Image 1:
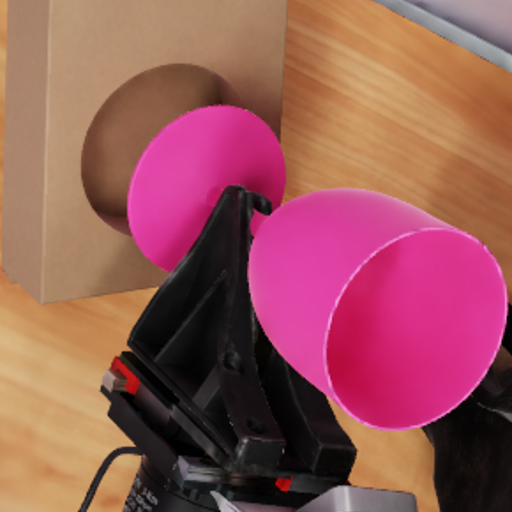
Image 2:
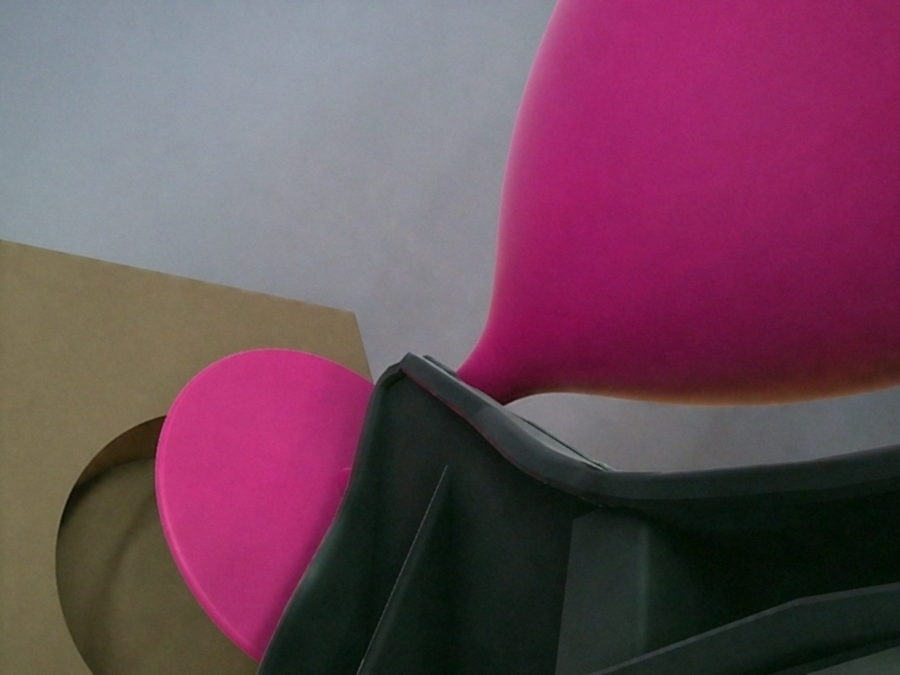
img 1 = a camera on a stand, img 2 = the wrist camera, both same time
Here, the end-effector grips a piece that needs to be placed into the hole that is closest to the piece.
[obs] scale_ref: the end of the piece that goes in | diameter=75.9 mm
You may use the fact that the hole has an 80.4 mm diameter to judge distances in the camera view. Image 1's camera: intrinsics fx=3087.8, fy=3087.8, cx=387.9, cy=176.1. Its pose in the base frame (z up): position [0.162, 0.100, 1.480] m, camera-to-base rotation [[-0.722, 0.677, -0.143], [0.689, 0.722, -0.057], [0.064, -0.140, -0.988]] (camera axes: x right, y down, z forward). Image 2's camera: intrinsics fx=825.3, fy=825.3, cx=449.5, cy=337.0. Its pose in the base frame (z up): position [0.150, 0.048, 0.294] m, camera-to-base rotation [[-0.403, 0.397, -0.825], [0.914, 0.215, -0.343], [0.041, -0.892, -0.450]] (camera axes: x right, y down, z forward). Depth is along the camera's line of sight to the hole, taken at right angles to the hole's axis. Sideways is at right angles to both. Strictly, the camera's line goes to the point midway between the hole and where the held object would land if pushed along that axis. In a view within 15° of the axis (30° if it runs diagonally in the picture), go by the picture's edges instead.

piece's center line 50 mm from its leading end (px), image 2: [495, 373]
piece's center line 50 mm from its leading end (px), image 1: [265, 229]
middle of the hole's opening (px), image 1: [166, 151]
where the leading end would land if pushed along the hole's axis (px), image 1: [168, 159]
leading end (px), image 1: [206, 190]
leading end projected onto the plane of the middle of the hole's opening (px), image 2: [245, 578]
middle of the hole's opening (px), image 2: [238, 562]
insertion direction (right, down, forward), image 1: [-0.49, -0.35, 0.80]
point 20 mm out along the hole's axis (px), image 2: [282, 526]

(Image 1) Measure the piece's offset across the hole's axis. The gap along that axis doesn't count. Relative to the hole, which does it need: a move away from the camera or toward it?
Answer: toward
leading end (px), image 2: [331, 507]

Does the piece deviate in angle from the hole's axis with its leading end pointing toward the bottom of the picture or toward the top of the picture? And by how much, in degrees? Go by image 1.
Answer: down, 3°

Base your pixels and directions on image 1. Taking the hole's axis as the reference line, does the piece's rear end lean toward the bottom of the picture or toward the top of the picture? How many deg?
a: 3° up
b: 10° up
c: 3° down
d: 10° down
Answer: a
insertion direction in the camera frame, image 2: [-0.61, 0.55, 0.57]

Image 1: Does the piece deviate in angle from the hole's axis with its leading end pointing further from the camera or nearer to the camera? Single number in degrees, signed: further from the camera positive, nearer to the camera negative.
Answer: -1

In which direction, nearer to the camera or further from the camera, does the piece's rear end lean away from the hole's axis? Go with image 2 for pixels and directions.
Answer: further

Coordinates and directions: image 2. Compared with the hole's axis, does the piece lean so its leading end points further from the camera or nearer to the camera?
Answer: nearer
